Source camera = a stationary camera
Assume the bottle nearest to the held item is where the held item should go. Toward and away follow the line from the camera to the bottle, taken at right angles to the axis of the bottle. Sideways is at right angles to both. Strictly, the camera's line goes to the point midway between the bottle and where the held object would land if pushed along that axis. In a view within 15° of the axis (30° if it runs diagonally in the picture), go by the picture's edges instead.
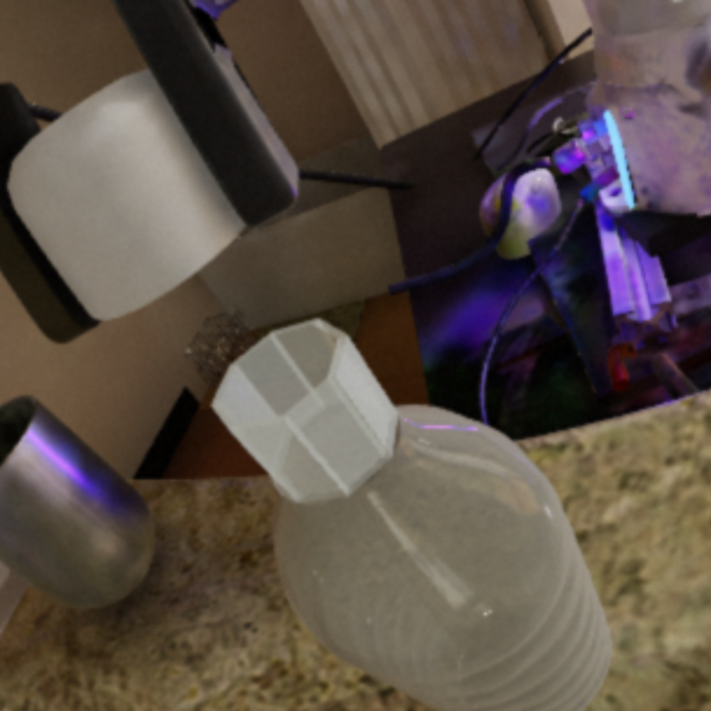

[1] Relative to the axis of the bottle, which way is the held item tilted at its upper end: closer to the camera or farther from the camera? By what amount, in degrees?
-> 1 degree farther

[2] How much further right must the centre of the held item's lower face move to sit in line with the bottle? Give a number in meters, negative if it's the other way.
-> 0.002

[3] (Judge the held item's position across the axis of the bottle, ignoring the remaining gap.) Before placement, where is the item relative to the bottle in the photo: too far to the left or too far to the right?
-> It's too far to the left.

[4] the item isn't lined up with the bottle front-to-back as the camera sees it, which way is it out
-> back, away from the camera

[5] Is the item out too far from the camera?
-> Yes
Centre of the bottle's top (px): (276, 371)
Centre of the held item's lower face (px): (172, 253)
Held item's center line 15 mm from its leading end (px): (111, 162)
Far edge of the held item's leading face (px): (161, 234)

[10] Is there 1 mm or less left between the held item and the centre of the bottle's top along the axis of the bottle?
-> No
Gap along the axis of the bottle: 0.022 m
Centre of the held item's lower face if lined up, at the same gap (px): (190, 251)
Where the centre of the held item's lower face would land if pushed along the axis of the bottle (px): (256, 368)
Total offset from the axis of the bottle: 0.005 m
